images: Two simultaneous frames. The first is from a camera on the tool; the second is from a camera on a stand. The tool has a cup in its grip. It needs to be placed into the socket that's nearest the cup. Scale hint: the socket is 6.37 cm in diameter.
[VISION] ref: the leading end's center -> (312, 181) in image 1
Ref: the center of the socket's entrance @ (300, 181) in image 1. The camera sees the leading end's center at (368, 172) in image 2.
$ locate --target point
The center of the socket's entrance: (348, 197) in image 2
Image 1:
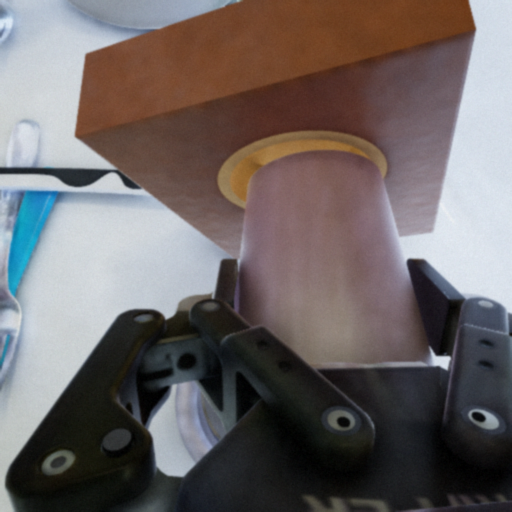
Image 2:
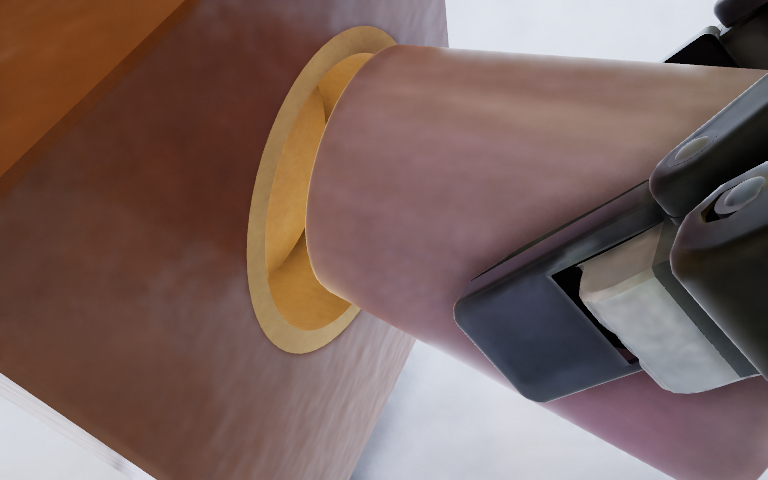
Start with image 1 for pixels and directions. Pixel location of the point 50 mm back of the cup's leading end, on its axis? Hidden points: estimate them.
(321, 295)
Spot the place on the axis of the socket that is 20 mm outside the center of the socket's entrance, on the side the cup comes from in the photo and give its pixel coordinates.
(303, 222)
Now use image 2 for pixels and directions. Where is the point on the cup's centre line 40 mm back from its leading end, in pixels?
(540, 223)
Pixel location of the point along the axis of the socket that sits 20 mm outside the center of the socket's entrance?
(429, 218)
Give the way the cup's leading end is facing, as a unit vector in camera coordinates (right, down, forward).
[-0.89, -0.30, 0.34]
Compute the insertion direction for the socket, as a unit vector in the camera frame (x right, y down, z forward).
[-0.89, -0.26, 0.37]
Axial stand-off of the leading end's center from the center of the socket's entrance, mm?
2.8 mm
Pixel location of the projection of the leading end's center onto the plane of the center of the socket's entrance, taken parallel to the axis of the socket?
(357, 169)
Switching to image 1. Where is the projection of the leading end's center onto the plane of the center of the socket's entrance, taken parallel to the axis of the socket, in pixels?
(312, 175)
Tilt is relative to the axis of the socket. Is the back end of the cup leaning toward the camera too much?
No
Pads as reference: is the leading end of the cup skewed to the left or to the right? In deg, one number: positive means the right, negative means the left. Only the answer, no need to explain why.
-1
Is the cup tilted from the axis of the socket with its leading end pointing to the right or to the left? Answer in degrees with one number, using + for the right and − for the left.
1
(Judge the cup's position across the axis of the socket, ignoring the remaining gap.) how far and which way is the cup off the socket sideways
5.3 mm right
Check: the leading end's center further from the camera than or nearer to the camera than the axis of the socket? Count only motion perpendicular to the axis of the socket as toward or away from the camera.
nearer
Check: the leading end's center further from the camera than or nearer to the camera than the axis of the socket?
nearer
